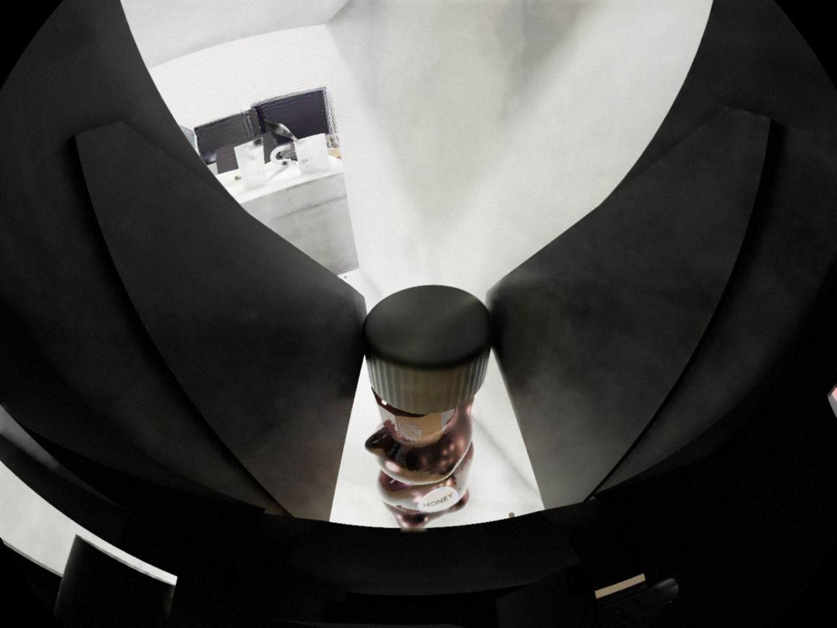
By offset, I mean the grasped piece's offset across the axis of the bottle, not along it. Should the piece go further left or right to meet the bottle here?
left
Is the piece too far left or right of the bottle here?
right
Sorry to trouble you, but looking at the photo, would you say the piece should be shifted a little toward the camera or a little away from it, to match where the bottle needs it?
away
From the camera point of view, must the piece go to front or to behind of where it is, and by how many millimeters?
To behind, 11.3 mm
